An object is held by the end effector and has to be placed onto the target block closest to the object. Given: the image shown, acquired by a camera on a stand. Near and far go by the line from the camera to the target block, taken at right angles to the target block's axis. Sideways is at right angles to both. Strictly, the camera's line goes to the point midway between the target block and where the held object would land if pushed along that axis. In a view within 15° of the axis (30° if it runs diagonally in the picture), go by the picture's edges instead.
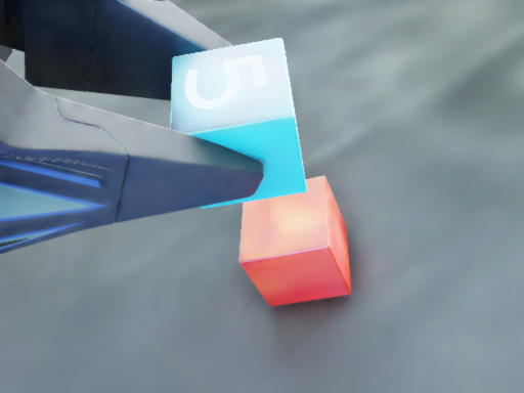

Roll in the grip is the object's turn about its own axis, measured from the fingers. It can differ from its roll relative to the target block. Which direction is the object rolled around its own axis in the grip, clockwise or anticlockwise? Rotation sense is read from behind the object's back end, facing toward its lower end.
Anticlockwise
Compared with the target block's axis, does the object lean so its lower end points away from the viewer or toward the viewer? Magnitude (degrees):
Away, 7 deg
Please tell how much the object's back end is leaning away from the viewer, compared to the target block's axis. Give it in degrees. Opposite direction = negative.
-7
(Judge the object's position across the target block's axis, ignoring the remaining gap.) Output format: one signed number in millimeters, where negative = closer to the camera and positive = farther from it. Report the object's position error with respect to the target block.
-2
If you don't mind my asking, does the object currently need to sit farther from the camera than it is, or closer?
farther
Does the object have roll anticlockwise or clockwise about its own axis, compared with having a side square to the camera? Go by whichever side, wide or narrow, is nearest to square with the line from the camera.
Clockwise
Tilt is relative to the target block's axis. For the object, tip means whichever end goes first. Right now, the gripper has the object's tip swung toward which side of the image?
Left
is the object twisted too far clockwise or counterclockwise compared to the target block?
counterclockwise
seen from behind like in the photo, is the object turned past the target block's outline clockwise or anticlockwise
anticlockwise
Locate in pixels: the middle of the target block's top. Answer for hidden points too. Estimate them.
(282, 217)
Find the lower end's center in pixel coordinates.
(250, 161)
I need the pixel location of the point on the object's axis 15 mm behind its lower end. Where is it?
(240, 125)
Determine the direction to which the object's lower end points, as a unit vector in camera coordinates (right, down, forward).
[0.16, 0.60, 0.79]
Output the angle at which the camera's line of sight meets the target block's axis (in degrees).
42 deg
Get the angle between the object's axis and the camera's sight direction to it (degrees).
42 deg
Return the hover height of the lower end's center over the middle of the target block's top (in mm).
30 mm
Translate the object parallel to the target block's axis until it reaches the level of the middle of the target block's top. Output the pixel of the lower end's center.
(282, 221)
